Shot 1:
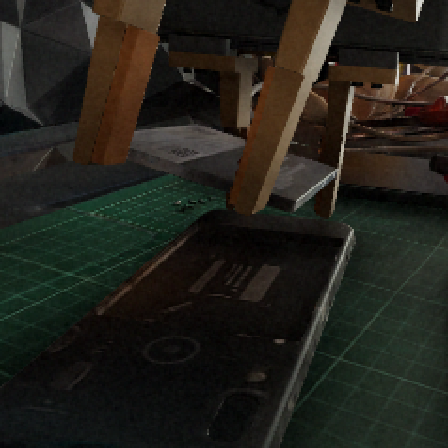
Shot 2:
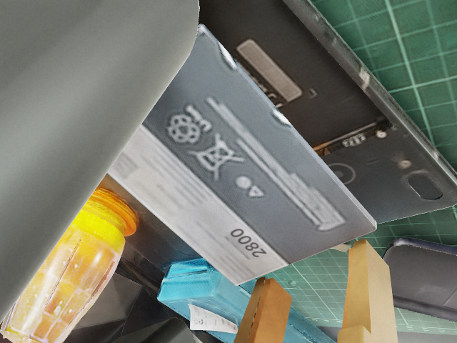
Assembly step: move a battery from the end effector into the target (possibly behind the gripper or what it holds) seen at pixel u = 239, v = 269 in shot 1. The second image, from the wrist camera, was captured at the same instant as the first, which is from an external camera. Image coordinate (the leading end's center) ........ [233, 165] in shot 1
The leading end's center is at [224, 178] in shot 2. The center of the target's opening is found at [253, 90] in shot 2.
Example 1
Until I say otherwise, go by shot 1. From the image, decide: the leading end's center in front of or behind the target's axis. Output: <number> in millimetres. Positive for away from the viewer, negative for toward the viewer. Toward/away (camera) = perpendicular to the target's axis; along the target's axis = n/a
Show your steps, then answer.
Shot 1: leading end at [233, 165], target at [239, 269]
Shot 2: leading end at [224, 178], target at [253, 90]
Let g be the gap along the axis, d the offset away from shot 1's camera, and s the offset to the right in shot 1
s ≈ -2.7 mm
In shot 1 it looks 34.2 mm out along the axis: 0.91 g + 0.42 d = 34.2
In shot 2 it looks 0.9 mm across the axis (right is positive): -0.98 d + 0.2 s = 0.9
Solving: g = 38.3 mm, d = -1.5 mm
Answer: -1.5
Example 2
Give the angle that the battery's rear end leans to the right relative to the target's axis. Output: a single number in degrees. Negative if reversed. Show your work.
Leading end at [233, 165]
10 mm back along its center line: [241, 136]
If it were straight, that would be at [234, 136]
The difference has a component of 7.3 px to the right
At about 3.12 px/mm, that's 7.3 / 3.12 = 2.3 mm
Its rear end leans asin(2.3 / 10) = 13° that way, so its leading end points to the left
Answer: 13
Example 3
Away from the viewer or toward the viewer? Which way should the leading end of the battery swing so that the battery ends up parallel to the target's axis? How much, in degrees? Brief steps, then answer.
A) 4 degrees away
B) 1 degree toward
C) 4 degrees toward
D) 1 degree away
If it were straight, the battery would be seen about 75° from end-on
It's seen about 79° from end-on
Its rear end leans 79 - 75 = 4° away from the viewer, so its leading end points toward the viewer
Answer: A
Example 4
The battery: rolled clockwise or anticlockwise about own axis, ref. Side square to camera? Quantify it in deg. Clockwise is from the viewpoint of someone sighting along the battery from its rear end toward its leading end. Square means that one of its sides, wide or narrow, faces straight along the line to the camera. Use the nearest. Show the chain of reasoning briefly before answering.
Across its leading end, its midline runs from [151, 138] to [318, 192]
Square to the camera, that would run from [142, 141] to [319, 188]
So it's rolled about 16° clockwise
Answer: clockwise, 16 degrees
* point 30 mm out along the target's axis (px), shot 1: [241, 188]
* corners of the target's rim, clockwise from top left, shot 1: [90, 314], [197, 221], [344, 238], [301, 342]
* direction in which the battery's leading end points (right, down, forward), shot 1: [-0.29, 0.95, 0.13]
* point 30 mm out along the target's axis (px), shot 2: [230, 152]
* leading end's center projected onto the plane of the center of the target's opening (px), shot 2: [254, 96]
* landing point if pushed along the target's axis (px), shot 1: [231, 271]
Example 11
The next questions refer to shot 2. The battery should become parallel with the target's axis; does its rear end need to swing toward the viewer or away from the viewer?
away
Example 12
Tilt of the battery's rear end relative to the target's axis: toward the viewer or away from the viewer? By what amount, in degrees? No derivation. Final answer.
toward, 14 degrees
